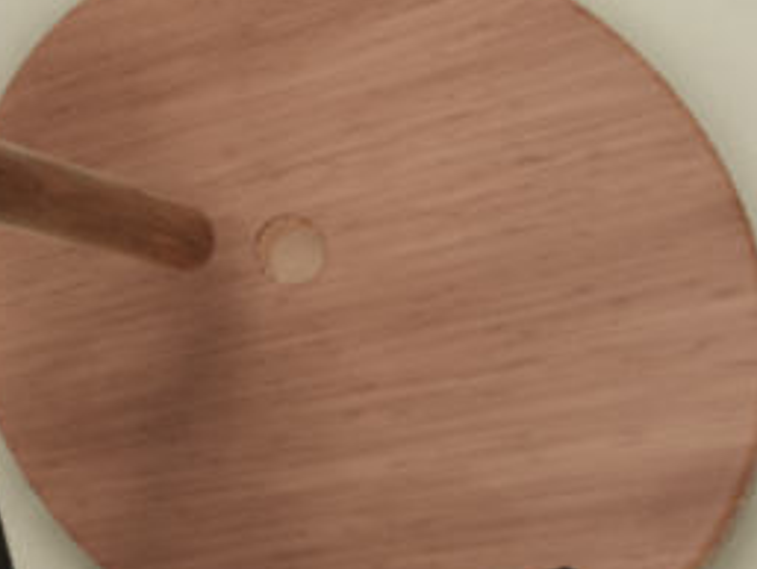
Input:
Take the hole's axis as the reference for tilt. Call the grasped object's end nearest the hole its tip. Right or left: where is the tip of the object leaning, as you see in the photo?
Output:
right
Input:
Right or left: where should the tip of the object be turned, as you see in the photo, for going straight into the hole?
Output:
left
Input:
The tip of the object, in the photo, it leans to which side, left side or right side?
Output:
right
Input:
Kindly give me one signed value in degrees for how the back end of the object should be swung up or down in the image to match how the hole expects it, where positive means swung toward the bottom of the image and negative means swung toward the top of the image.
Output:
-7°
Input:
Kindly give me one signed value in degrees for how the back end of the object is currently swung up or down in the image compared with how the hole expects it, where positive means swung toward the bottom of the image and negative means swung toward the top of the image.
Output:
+7°
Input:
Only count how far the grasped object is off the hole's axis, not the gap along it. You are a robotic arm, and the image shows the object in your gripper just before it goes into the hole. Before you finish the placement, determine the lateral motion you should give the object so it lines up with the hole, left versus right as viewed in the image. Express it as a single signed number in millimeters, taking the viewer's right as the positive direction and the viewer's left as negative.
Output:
+10 mm
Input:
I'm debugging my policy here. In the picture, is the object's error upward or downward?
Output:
Downward
